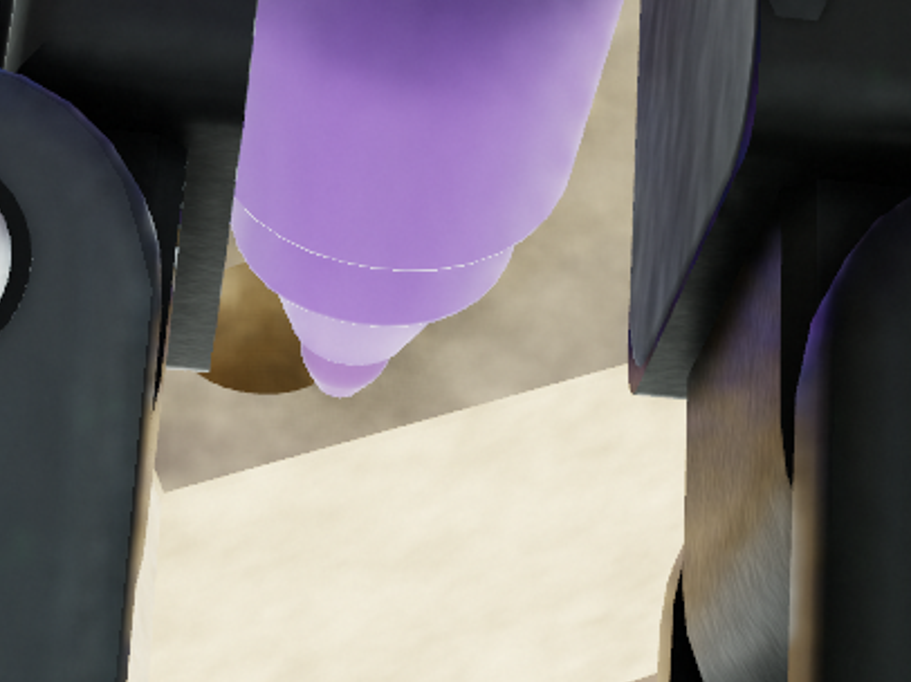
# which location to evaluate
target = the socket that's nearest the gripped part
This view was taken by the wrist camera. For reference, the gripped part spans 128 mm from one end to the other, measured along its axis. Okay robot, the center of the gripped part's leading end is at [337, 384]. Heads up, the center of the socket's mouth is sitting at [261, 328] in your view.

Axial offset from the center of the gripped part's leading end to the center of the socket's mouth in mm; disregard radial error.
4.6 mm
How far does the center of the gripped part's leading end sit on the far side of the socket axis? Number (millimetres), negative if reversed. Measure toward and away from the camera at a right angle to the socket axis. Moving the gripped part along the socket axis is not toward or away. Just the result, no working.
-6.5
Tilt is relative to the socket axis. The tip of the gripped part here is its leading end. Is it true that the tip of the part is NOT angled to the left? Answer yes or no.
no
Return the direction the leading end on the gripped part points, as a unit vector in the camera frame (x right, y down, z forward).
[-0.16, 0.61, 0.78]
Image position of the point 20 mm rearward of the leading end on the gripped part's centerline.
[376, 194]
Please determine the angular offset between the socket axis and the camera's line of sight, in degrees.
37.7
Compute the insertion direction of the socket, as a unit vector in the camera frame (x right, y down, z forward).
[-0.13, 0.76, 0.63]
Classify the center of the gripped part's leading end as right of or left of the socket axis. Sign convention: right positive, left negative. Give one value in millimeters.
+4.1
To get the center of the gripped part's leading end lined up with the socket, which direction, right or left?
left
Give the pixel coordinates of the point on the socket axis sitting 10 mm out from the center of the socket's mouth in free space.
[273, 203]
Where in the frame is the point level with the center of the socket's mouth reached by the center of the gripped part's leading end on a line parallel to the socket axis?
[330, 439]
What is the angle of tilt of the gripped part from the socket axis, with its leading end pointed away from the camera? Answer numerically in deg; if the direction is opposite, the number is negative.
+12.3
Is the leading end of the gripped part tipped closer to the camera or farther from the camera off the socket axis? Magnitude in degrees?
12.3° farther
